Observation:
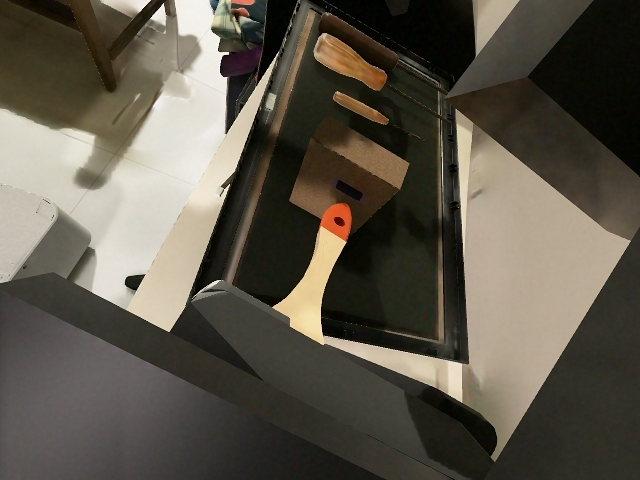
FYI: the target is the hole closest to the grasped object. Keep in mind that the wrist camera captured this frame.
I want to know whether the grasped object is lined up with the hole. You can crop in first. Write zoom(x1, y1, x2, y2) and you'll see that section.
zoom(290, 160, 430, 300)
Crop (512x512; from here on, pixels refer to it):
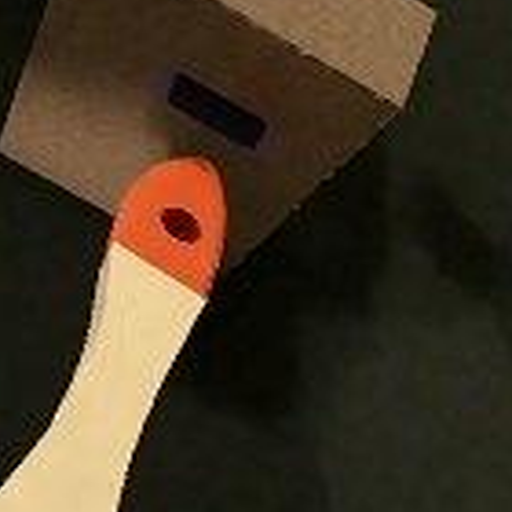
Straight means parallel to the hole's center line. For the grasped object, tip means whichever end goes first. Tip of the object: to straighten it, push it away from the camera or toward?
Toward
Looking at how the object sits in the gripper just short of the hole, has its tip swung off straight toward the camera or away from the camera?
Its tip has swung 13.1° away from the camera.
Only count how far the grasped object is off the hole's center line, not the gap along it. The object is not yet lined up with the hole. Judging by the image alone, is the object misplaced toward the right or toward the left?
Toward the right
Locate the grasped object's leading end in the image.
(201, 169)
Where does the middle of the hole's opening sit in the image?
(215, 112)
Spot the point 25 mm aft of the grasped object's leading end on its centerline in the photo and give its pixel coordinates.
(164, 246)
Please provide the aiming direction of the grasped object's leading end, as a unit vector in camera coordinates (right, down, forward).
[0.36, -0.69, 0.63]
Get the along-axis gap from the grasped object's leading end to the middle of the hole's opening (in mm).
16.0 mm
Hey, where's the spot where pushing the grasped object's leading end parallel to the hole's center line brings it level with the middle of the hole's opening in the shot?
(227, 116)
